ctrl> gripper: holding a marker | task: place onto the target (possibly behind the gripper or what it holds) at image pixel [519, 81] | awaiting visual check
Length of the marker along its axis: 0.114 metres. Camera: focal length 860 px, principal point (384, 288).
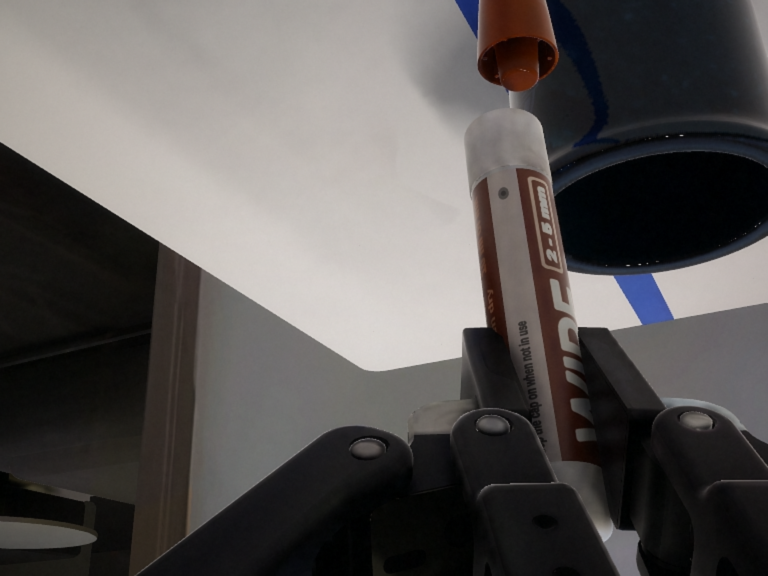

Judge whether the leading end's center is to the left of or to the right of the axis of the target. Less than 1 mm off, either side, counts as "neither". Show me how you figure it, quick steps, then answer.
Leading end at (502, 135), target at (519, 81)
Gap along the axis ≈ 12.0 mm
Pushed straight on, it lands at (498, 92)
Its miss has a component of 21.8 px to the left
Scale that way ≈ 4.39 px/mm
Offset = 21.8 / 4.39 = 5.0 mm
Final answer: left

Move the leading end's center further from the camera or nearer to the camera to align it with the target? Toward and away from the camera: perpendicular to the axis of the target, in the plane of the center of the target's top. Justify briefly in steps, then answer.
Leading end at (502, 135), target at (519, 81)
Gap along the axis ≈ 12.0 mm
Pushed straight on, it lands at (498, 92)
Its miss has a component of 7.4 px further from the camera
Scale that way ≈ 2.65 px/mm
Offset = 7.4 / 2.65 = 2.8 mm
Final answer: nearer

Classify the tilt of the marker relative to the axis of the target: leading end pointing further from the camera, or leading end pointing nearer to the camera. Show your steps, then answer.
Leading end at (502, 135)
50 mm back along its center line: (531, 326)
If it were straight, that would be at (521, 341)
The difference has a component of 12.2 px nearer to the camera
At about 1.78 px/mm, that's 12.2 / 1.78 = 6.9 mm
Its tail end leans asin(6.9 / 50) = 8° that way, so its leading end points further from the camera
Final answer: further

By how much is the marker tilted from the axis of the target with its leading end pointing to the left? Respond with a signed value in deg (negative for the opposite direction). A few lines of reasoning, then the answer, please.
Leading end at (502, 135)
50 mm back along its center line: (531, 326)
If it were straight, that would be at (521, 341)
The difference has a component of 11.8 px to the right
At about 5.08 px/mm, that's 11.8 / 5.08 = 2.3 mm
Its tail end leans asin(2.3 / 50) = 3° that way, so its leading end points to the left
Final answer: +3
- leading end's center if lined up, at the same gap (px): (524, 125)
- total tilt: 8 degrees
